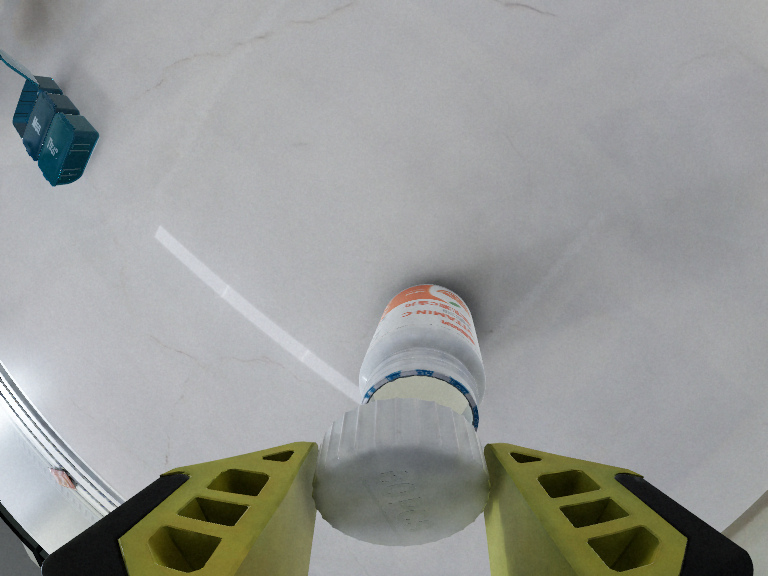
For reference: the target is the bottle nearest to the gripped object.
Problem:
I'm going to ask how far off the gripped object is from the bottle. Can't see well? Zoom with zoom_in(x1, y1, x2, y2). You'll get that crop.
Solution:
zoom_in(240, 296, 520, 576)
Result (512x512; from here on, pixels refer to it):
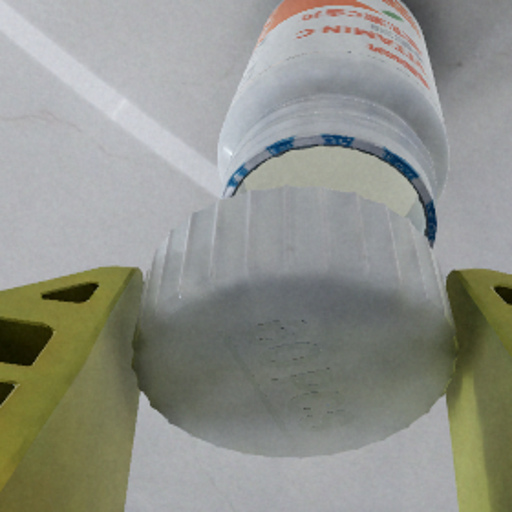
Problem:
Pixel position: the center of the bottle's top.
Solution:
(326, 232)
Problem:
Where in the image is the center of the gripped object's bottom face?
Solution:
(293, 298)
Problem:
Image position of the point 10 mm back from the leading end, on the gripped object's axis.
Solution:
(295, 351)
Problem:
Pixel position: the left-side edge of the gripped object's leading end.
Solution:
(145, 289)
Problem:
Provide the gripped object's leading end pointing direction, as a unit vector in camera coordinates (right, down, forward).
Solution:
[0.02, -0.35, 0.94]
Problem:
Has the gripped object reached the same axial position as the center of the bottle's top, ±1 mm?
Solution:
No
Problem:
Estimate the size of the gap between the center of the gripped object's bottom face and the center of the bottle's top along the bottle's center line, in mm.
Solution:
16.0 mm
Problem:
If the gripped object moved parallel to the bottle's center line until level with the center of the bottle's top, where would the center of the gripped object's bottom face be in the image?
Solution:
(303, 233)
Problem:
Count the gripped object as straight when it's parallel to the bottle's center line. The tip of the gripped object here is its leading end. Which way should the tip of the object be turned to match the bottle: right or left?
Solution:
Right
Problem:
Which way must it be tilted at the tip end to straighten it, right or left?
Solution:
right
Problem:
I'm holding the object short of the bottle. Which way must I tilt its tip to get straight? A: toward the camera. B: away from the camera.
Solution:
B
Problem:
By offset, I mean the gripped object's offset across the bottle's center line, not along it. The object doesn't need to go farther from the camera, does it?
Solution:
No, it doesn't.
